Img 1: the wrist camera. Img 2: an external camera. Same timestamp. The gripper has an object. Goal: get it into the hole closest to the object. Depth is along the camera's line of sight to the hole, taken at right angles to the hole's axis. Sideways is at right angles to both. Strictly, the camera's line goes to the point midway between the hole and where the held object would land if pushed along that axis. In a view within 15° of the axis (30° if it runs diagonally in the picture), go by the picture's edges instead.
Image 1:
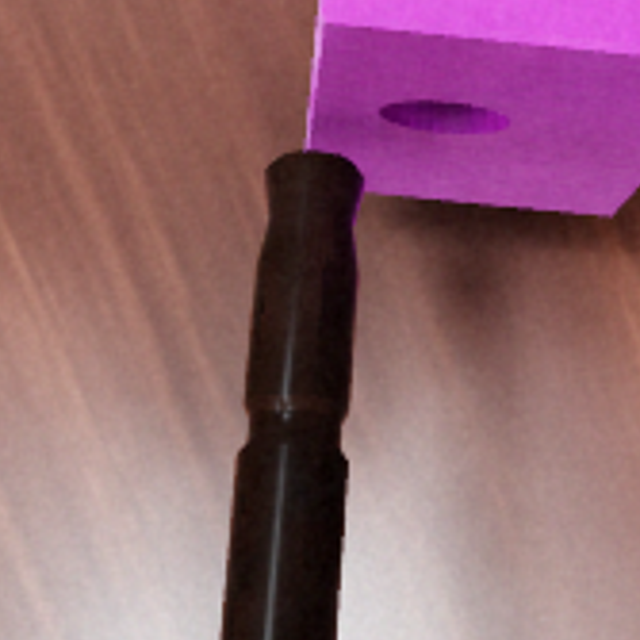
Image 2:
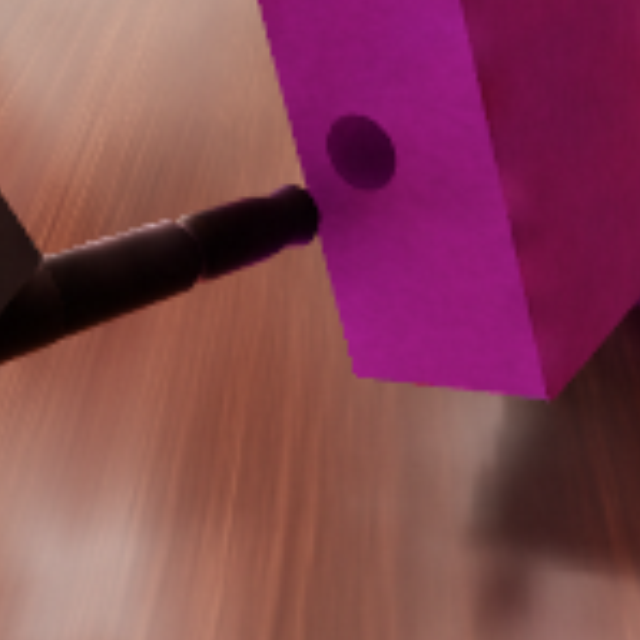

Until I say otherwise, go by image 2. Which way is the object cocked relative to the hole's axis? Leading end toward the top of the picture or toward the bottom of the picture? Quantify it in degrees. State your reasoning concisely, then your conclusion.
Leading end at (298, 213)
30 mm back along its center line: (135, 270)
If it were straight, that would be at (143, 318)
The difference has a component of 44.8 px toward the top of the picture
At about 9.05 px/mm, that's 44.8 / 9.05 = 5.0 mm
Its tail end leans asin(5.0 / 30) = 10° that way, so its leading end points toward the bottom of the picture
Answer: 10° down

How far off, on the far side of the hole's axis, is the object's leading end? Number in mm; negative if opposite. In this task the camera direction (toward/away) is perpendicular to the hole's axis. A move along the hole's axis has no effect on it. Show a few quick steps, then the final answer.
Image 2: leading end at (298, 213), hole at (360, 152)
Image 1: leading end at (315, 167), hole at (444, 118)
Let g be the gap along the axis, d the offset away from image 2's camera, and s the offset downward in image 2
s ≈ 2.1 mm
In image 2 it looks 11.0 mm out along the axis: 0.64 g + 0.77 d - 0.01 s = 11.0
In image 1 it looks 4.8 mm out along the axis: 0.97 g + 0.08 d + 0.22 s = 4.8
Solving: g = 3.5 mm, d = 11.4 mm
Answer: +11.4

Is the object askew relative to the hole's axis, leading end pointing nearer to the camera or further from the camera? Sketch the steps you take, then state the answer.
Leading end at (298, 213)
30 mm back along its center line: (135, 270)
If it were straight, that would be at (143, 318)
The difference has a component of 15.4 px nearer to the camera
At about 5.55 px/mm, that's 15.4 / 5.55 = 2.8 mm
Its tail end leans asin(2.8 / 30) = 5° that way, so its leading end points further from the camera
Answer: further

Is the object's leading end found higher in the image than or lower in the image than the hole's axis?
lower
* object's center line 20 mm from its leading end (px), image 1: (296, 409)
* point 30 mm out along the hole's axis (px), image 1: (411, 508)
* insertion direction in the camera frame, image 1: [0.08, -0.98, 0.15]
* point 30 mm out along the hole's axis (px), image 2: (209, 251)
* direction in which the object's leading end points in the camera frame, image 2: [0.64, -0.16, 0.75]
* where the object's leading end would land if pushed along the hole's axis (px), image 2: (313, 203)
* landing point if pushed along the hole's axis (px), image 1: (319, 125)
